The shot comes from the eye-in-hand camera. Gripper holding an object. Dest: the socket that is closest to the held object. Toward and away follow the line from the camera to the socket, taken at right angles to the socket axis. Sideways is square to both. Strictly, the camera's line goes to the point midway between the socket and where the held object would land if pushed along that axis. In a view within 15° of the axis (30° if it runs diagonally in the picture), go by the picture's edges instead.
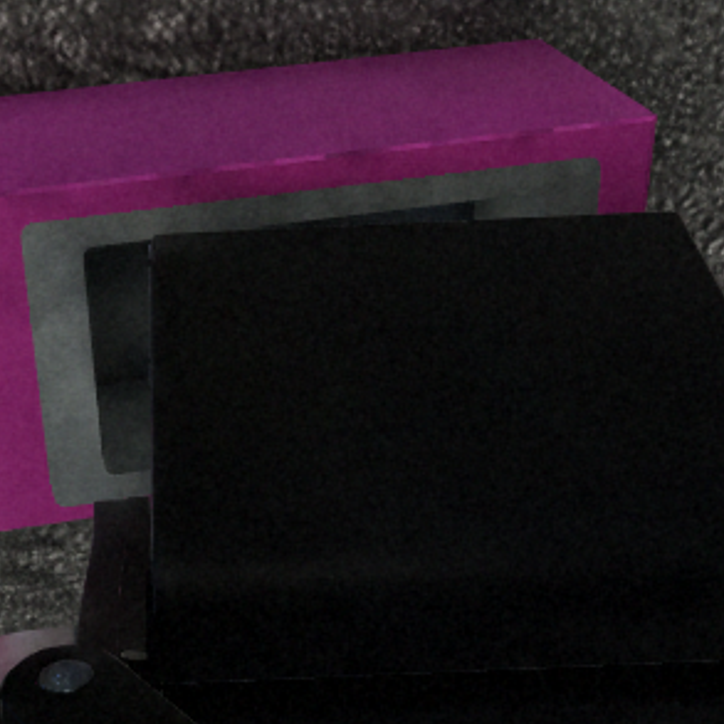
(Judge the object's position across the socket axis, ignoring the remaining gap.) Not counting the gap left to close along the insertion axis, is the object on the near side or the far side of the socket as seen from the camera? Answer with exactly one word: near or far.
near

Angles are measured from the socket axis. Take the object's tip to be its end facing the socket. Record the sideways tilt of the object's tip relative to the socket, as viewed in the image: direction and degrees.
Right, 12.8°

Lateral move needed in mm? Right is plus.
-10.7 mm

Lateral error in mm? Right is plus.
10.7 mm

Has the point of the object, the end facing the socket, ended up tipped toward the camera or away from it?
Toward the camera
